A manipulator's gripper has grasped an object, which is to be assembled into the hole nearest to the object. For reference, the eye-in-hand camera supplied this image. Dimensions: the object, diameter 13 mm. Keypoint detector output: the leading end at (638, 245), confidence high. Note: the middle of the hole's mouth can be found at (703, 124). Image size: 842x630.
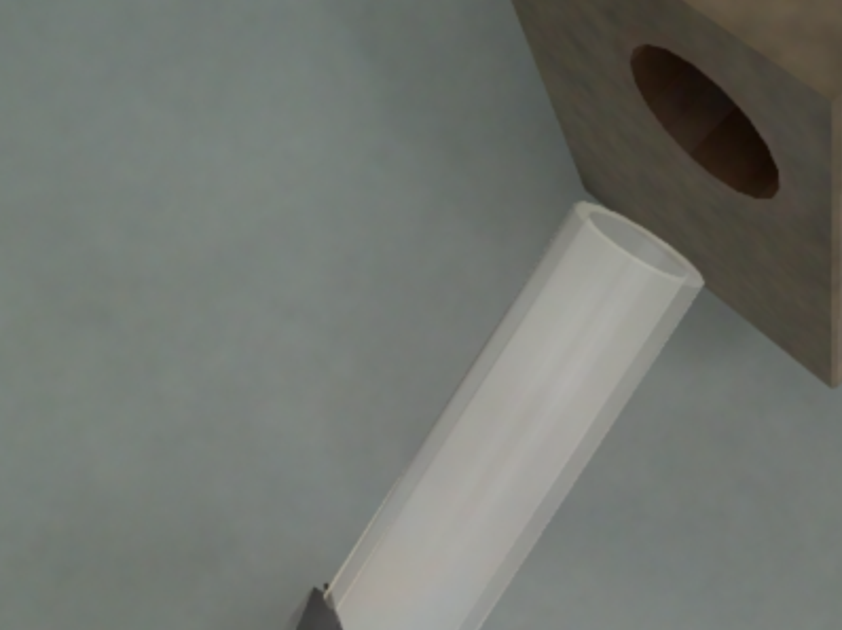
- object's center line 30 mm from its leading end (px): (447, 540)
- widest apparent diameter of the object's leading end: 151 px
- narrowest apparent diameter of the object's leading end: 33 px
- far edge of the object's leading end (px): (626, 255)
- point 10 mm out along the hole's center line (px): (610, 217)
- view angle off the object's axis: 78 degrees
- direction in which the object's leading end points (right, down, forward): [0.54, -0.84, -0.07]
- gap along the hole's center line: 7.8 mm
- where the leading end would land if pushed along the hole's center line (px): (704, 178)
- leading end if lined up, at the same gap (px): (630, 197)
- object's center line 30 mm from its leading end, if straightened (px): (389, 494)
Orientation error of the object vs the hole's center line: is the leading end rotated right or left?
left
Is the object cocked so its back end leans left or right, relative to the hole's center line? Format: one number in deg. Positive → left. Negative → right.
-12
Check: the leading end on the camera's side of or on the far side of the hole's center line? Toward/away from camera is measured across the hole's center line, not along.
far side
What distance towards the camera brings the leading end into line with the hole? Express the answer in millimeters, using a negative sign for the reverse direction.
+9.1
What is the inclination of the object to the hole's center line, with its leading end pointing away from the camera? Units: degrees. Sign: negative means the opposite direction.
-1
